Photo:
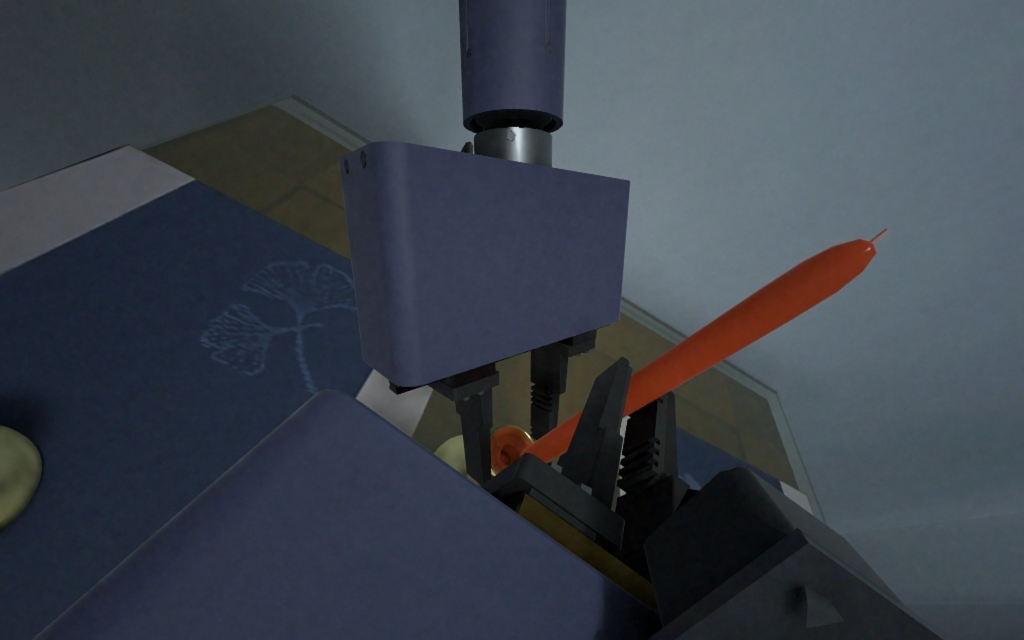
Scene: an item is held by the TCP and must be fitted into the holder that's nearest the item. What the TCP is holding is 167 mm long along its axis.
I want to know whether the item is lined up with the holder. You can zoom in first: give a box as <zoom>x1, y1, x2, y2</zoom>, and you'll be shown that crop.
<zoom>420, 380, 590, 550</zoom>
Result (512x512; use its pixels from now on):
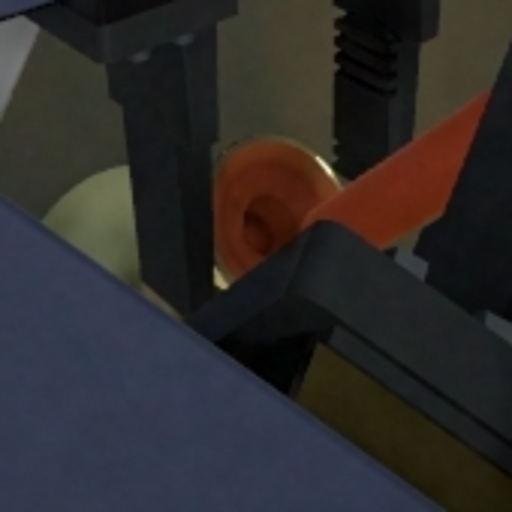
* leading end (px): (327, 240)
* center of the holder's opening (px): (281, 219)
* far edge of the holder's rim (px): (335, 187)
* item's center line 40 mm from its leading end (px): (444, 166)
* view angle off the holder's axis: 33°
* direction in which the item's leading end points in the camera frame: [-0.42, 0.57, 0.70]
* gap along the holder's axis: 19 mm
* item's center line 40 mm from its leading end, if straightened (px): (454, 168)
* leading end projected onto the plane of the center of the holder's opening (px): (279, 266)
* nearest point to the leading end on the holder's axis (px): (327, 189)

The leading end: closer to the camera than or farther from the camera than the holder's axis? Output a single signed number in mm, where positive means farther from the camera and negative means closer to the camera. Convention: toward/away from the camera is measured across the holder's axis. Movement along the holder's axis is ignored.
-5

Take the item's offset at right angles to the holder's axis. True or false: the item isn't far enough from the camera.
True
